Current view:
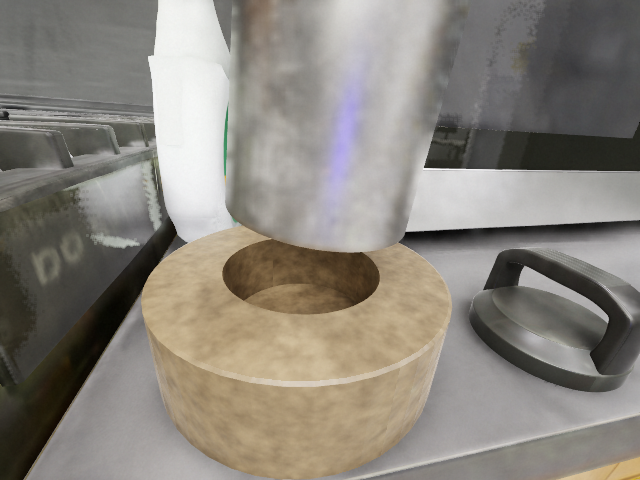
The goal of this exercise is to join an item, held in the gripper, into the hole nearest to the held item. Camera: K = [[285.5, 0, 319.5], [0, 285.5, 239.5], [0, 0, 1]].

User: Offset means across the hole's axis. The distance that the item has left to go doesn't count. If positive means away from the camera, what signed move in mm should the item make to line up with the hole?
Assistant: +8.8 mm

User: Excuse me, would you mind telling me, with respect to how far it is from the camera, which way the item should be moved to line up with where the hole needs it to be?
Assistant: Farther from the camera

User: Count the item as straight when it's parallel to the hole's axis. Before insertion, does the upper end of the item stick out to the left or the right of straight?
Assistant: right

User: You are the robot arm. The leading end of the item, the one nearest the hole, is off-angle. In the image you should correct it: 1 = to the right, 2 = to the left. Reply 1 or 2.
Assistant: 1

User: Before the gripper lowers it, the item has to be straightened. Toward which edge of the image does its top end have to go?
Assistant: Left

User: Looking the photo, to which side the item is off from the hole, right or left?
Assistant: Right

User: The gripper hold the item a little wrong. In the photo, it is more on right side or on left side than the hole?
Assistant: Right side

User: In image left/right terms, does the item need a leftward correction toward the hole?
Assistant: Yes
